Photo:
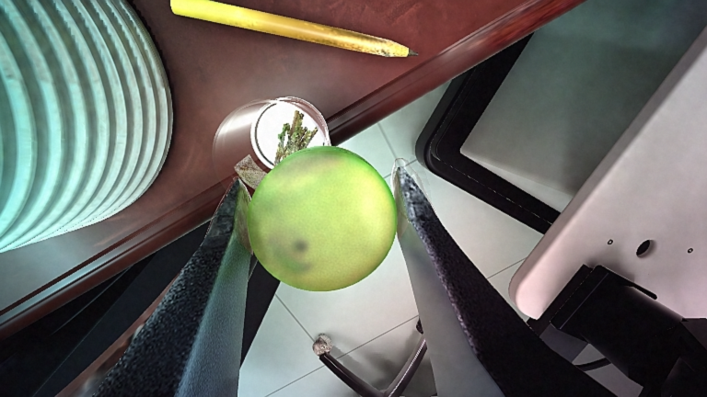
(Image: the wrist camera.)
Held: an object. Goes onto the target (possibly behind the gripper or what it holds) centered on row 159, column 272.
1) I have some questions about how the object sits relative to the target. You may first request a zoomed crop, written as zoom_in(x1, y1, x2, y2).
zoom_in(130, 77, 450, 397)
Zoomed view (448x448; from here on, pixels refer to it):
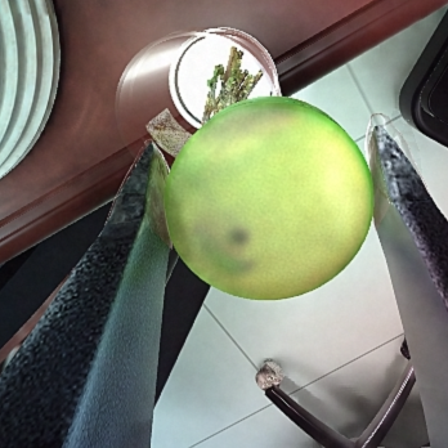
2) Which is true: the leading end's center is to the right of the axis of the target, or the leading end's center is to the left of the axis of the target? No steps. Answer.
Right
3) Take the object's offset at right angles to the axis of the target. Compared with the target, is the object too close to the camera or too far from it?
Too far
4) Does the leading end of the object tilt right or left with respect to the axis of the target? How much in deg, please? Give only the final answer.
Right, 1.0°
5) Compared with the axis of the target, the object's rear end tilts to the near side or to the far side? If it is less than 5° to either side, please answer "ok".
ok
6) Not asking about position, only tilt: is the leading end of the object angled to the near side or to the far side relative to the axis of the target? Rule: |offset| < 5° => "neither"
neither
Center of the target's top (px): [199, 115]
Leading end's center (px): [272, 186]
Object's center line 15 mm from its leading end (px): [273, 205]
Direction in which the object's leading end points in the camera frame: [-0.12, -0.26, 0.96]
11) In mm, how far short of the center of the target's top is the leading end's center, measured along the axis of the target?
Can't tell exactly when looking along the axis: roughly 0 to 12 mm. A side view would help.
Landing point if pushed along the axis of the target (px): [271, 174]
